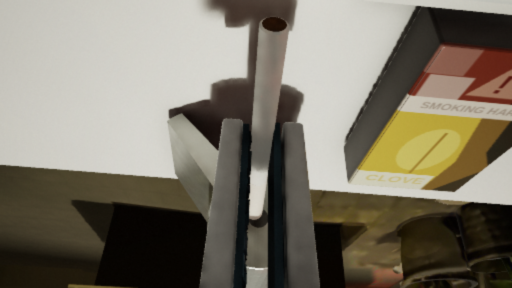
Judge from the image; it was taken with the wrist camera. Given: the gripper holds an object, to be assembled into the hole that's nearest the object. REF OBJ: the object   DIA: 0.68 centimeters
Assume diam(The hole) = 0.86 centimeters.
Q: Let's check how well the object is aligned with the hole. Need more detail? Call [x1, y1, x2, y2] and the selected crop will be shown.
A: [210, 160, 310, 260]
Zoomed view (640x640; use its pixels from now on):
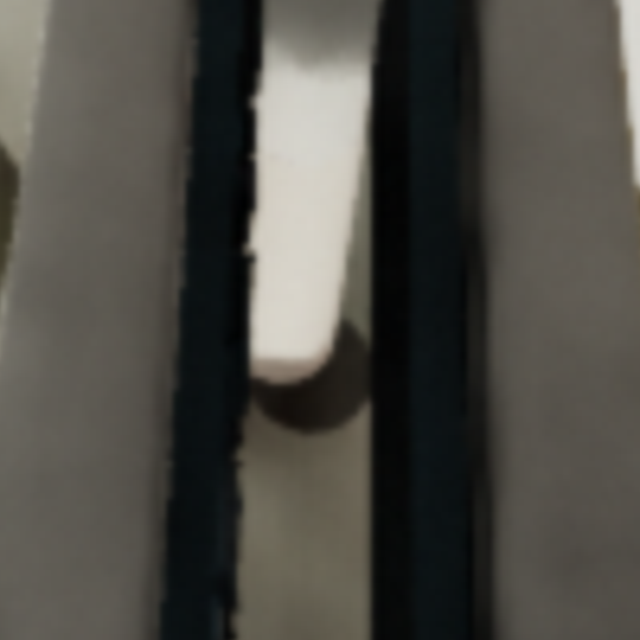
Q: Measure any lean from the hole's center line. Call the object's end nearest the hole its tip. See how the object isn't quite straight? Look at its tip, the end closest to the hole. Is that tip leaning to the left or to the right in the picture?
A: Right
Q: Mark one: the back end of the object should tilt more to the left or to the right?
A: right
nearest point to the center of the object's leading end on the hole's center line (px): (315, 348)
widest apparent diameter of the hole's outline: 134 px
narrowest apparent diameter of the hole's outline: 125 px
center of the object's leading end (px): (280, 337)
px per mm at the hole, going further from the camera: 14.4
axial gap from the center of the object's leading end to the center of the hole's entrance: 3 mm
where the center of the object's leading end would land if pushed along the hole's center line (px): (274, 357)
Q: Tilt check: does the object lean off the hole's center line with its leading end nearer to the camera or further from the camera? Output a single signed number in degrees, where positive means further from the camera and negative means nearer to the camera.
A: -4.2
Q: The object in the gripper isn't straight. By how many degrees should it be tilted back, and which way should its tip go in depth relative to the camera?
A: 4.2°, tip away from the camera
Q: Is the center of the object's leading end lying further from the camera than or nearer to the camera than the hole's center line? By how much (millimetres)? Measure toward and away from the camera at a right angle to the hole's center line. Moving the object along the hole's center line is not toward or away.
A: 0 mm
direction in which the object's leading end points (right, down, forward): [-0.06, 0.62, 0.78]
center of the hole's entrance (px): (308, 369)
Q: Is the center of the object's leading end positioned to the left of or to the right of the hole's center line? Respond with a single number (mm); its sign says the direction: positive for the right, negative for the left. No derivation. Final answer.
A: -2
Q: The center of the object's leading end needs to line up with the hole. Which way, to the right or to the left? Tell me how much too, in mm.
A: 2 mm right
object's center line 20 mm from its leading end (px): (298, 172)
